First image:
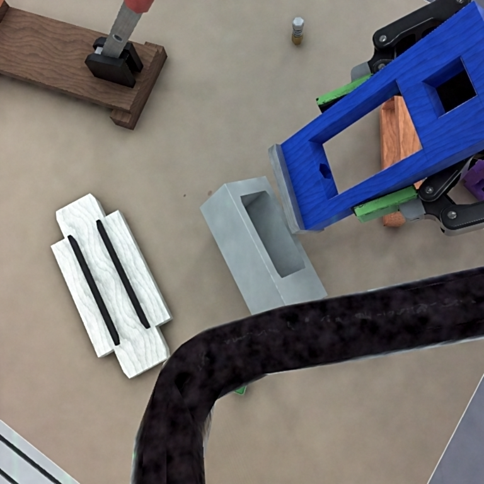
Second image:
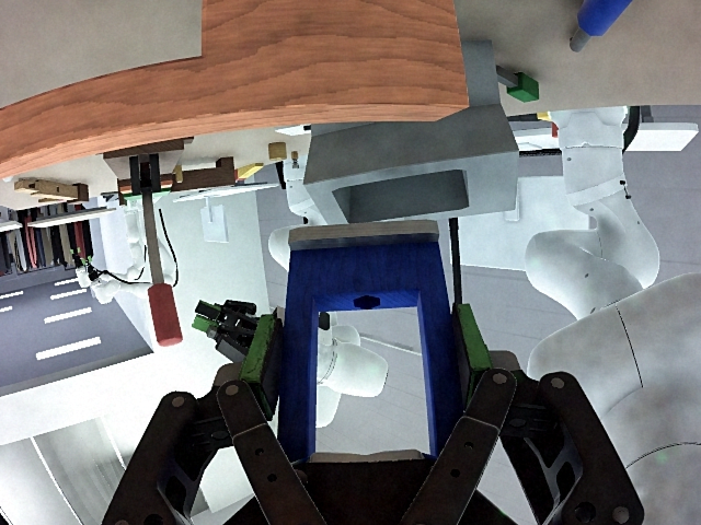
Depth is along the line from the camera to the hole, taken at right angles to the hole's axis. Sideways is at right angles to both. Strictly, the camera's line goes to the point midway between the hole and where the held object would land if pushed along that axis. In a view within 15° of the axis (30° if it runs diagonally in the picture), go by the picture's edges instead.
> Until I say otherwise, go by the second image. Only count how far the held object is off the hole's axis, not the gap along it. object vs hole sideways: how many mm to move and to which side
20 mm, right

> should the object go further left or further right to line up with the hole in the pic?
further right

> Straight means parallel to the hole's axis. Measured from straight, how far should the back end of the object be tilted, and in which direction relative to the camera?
3°, away from the camera

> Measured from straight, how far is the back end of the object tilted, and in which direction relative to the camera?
3°, toward the camera

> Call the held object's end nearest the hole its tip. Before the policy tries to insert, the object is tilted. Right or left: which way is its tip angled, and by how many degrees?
Left, 4 degrees

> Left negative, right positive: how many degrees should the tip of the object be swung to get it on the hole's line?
4°

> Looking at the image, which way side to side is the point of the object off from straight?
Left

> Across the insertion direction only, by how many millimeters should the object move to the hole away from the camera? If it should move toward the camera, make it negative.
+2 mm

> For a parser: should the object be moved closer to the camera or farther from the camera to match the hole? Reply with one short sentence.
It should be moved farther from the camera.

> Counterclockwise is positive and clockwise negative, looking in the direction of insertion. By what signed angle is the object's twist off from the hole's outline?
-13°
